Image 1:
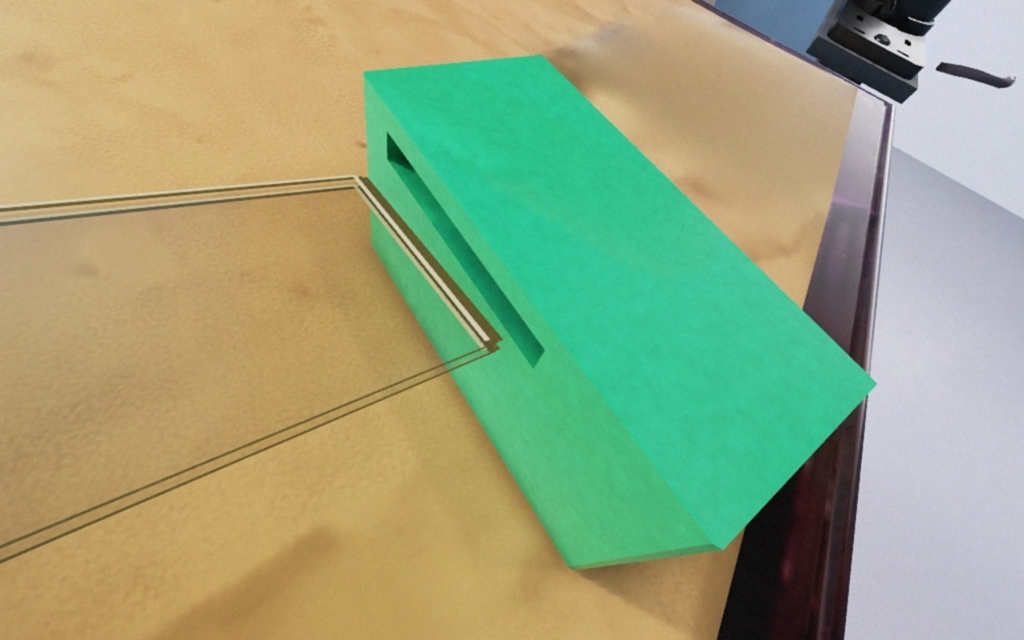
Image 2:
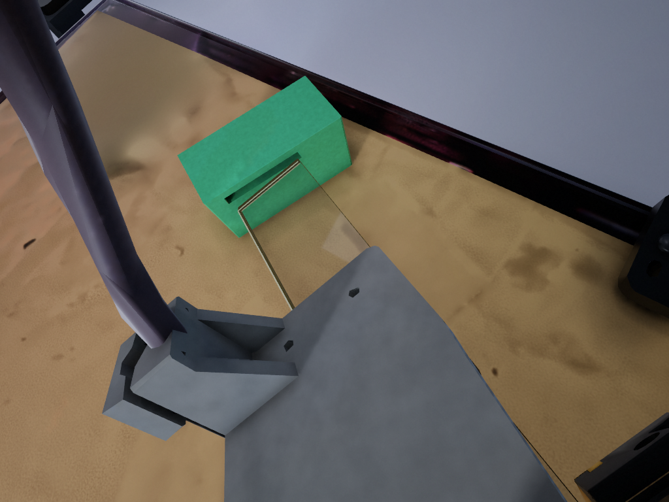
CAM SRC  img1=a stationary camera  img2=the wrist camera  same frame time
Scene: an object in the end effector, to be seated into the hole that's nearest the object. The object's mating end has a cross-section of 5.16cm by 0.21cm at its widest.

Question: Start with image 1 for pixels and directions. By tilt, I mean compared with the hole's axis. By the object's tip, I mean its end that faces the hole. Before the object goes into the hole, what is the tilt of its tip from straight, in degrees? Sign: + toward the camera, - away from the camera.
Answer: -6.3°
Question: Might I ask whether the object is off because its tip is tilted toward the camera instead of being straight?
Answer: No
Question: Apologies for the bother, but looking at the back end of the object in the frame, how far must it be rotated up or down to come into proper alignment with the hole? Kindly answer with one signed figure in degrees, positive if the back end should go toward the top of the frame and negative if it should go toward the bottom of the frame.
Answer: -4.9°
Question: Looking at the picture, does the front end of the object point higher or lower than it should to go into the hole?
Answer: lower
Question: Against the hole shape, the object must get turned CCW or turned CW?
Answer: CW
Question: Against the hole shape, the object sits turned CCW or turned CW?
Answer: CCW
